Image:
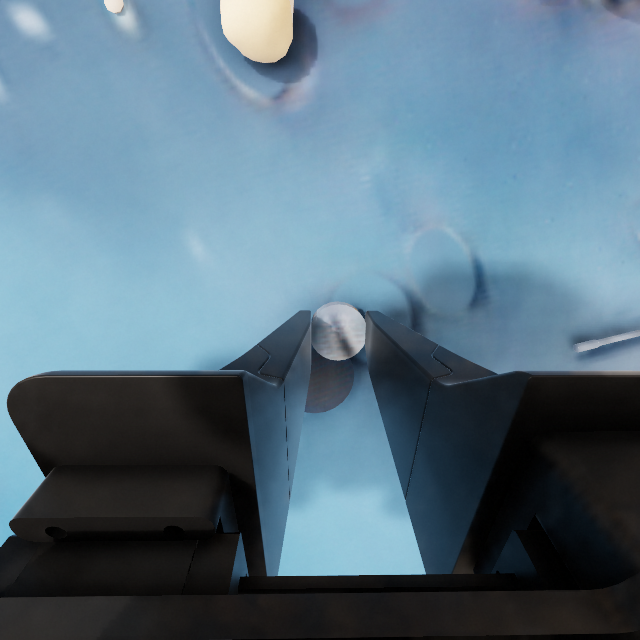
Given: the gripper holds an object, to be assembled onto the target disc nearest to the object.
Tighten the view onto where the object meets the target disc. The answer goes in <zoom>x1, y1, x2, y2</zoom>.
<zoom>180, 140, 460, 420</zoom>
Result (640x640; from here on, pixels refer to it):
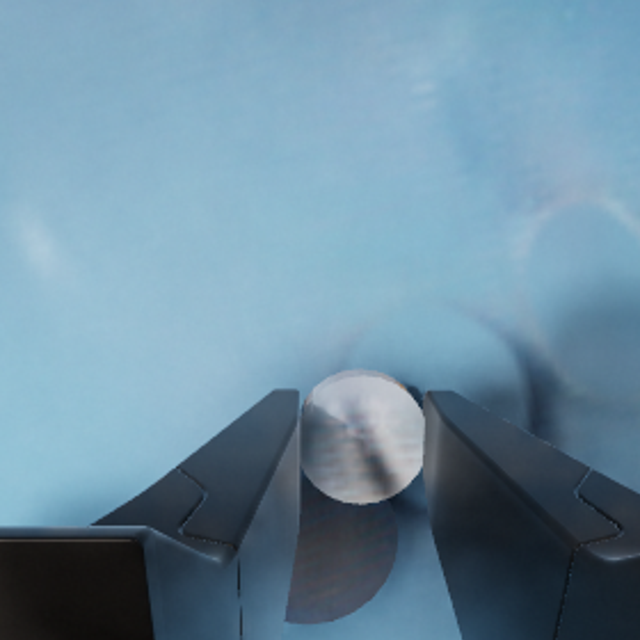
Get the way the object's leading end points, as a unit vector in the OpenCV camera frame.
[-0.02, -0.23, 0.97]
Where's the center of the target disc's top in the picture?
(308, 540)
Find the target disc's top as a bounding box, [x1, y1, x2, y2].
[218, 453, 397, 624]
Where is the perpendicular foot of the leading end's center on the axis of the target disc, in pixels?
(308, 545)
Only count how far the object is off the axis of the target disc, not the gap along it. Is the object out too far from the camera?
No
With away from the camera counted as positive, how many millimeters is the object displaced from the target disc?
-17.1 mm
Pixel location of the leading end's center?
(359, 431)
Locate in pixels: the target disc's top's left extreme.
(219, 556)
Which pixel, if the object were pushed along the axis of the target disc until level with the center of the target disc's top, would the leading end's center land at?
(357, 428)
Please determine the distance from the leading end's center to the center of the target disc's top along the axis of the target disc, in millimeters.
2.1
